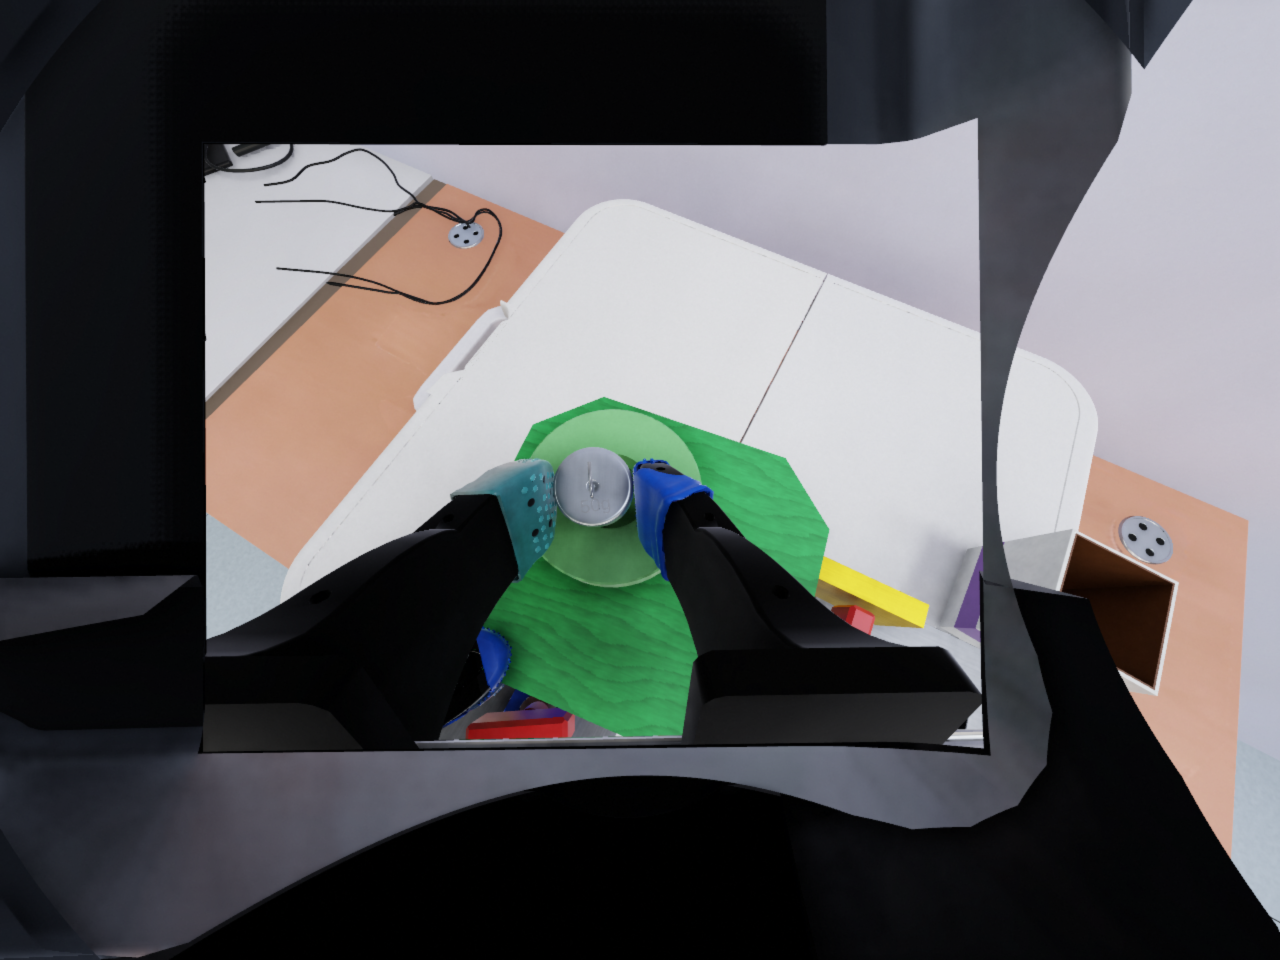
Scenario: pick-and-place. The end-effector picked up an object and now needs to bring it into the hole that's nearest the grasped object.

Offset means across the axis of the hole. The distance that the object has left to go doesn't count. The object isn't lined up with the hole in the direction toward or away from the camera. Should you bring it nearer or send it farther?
Farther

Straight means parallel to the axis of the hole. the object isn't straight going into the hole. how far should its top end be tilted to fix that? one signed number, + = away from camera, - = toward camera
+11°

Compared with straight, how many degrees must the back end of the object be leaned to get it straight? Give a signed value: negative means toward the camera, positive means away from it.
+11°

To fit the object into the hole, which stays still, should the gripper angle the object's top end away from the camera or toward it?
Angle the top end 11 degrees away from the camera.

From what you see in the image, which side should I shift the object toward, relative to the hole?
The right
